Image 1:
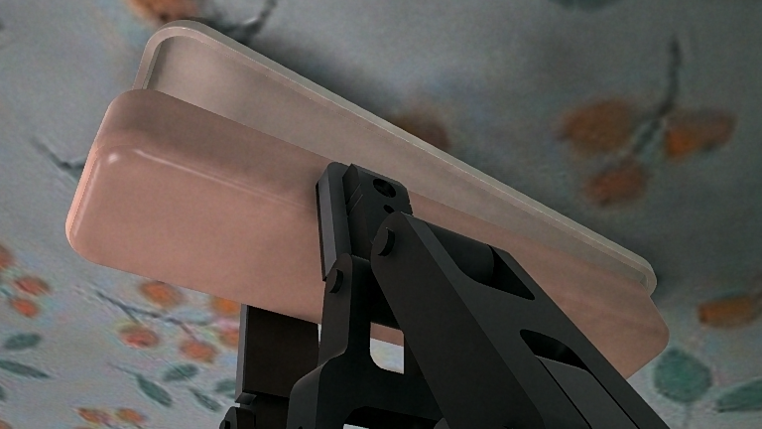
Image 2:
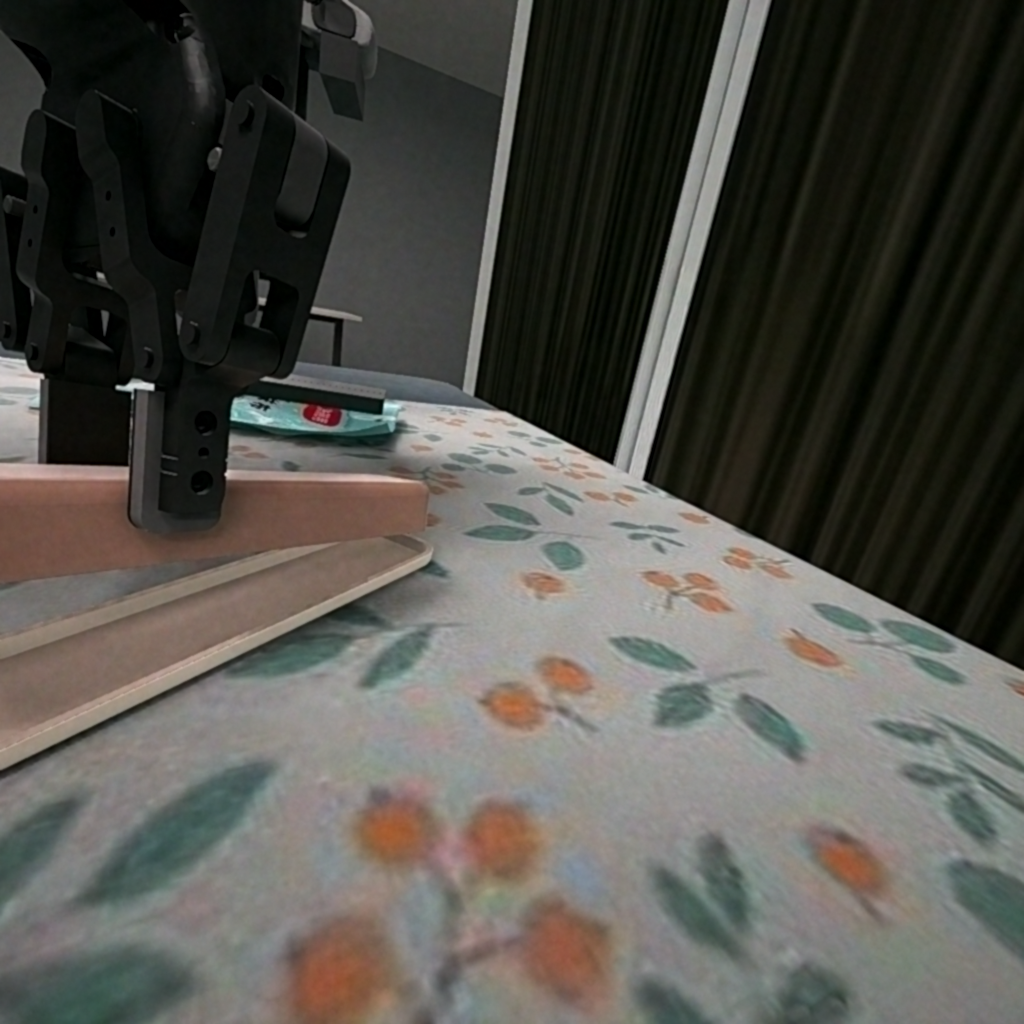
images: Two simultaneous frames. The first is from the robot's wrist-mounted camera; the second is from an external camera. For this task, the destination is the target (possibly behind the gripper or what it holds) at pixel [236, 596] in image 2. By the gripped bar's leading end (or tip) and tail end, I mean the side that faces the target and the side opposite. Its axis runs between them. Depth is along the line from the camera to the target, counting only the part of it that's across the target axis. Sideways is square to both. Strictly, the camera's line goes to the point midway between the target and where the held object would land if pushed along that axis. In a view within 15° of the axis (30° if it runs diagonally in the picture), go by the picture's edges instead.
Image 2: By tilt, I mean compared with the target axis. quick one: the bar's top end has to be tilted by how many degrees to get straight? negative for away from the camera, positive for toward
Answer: +12.8°

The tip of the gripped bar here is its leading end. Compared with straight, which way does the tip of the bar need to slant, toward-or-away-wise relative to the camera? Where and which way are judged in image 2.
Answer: Away from the camera

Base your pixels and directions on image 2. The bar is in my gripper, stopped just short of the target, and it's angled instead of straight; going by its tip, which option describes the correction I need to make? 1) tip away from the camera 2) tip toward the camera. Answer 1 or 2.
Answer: 1

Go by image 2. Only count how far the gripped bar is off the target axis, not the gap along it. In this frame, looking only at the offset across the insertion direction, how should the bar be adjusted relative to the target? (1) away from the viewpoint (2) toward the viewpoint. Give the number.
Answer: 2

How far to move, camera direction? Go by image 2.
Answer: 1.4 mm toward the camera.

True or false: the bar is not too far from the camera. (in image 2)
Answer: False

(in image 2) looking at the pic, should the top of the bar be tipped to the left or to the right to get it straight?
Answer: left

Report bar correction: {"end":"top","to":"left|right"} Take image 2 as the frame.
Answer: {"end":"top","to":"left"}

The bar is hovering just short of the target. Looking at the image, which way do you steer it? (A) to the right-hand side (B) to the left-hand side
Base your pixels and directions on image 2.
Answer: A
